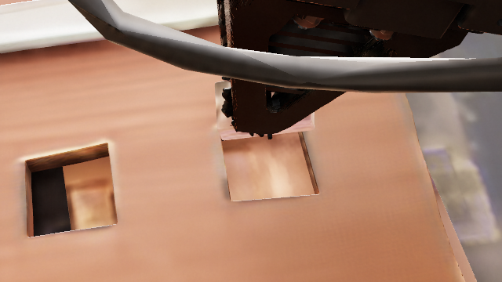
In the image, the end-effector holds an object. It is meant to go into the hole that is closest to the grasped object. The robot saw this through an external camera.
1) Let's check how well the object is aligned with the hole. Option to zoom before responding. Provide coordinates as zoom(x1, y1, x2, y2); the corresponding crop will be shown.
zoom(160, 10, 360, 210)
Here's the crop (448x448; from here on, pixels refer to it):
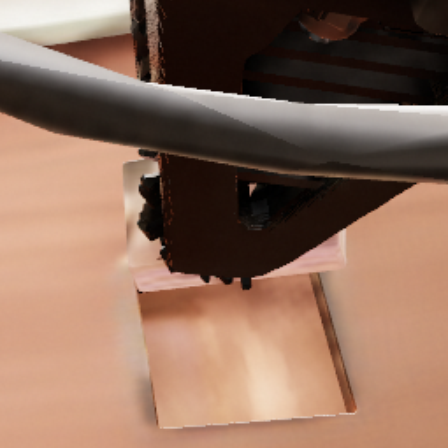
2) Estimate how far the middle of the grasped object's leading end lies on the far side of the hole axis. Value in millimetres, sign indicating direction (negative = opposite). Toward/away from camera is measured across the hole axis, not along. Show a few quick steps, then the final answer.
Bottom at x=238, y=226, hole at x=236, y=332
Gap along the axis ≈ 28.5 mm
Pushed straight in, it lands at x=241, y=332
Its miss has a component of 0.7 px nearer to the camera
Scale that way ≈ 5.12 px/mm
Offset = 0.7 / 5.12 = 0.1 mm
=> -0.1
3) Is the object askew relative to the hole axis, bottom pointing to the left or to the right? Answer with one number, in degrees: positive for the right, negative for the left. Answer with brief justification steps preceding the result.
Bottom at x=238, y=226
10 mm back along its center line: x=222, y=185
If it were straight, that would be at x=237, y=185
The difference has a component of 14.6 px to the left
At about 6.85 px/mm, that's 14.6 / 6.85 = 2.1 mm
Its top leans asin(2.1 / 10) = 12° that way, so its bottom points to the right
=> 12
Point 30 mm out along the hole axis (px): x=233, y=220
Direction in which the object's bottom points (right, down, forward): [0.24, 0.57, 0.78]
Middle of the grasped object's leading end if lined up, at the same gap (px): x=233, y=226
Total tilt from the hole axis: 12°
